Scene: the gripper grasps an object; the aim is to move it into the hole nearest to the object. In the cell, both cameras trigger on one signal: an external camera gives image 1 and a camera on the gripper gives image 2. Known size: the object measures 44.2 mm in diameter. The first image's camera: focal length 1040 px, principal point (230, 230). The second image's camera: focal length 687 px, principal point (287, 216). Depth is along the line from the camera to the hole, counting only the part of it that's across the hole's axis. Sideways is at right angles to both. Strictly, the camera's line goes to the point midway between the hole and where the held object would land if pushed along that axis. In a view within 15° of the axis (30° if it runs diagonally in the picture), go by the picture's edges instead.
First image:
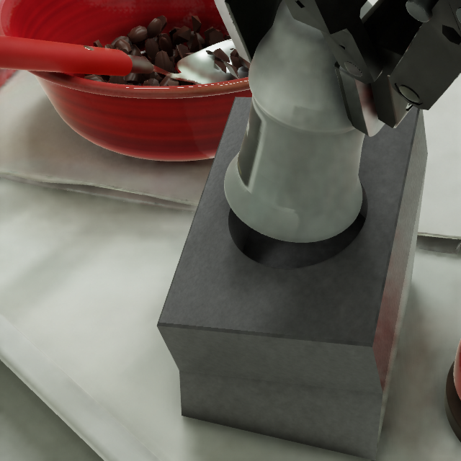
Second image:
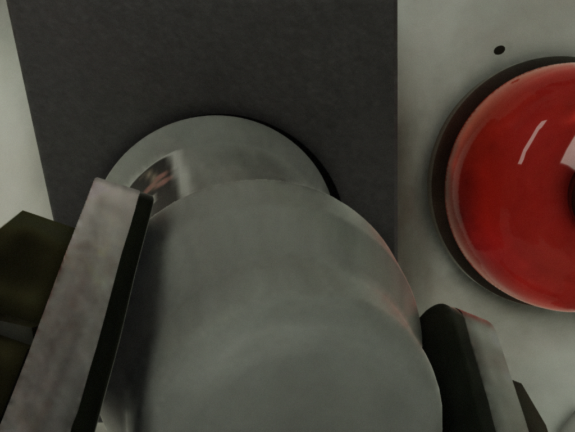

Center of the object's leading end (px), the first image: (292, 192)
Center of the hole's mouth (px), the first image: (297, 211)
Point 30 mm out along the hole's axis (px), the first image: (279, 148)
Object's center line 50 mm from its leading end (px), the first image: (318, 69)
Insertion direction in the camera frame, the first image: [0.22, 0.62, 0.76]
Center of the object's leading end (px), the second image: (216, 236)
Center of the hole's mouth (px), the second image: (226, 229)
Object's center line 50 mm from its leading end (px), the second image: (261, 356)
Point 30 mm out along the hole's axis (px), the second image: (194, 310)
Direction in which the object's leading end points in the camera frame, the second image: [-0.20, -0.24, 0.95]
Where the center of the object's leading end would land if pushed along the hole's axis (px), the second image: (222, 220)
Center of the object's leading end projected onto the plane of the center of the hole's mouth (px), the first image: (296, 206)
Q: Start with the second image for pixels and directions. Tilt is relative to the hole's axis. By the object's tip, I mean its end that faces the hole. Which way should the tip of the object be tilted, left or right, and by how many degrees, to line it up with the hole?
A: Right, 12 degrees
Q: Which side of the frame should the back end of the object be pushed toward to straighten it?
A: Left
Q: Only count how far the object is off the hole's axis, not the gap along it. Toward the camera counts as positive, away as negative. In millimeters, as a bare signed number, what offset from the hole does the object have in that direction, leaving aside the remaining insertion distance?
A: 1.4
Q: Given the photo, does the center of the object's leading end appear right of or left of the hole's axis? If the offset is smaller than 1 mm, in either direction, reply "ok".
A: Left
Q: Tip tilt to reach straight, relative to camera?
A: 15° toward the camera.
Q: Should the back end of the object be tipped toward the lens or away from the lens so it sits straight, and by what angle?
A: Away from the lens, 15°
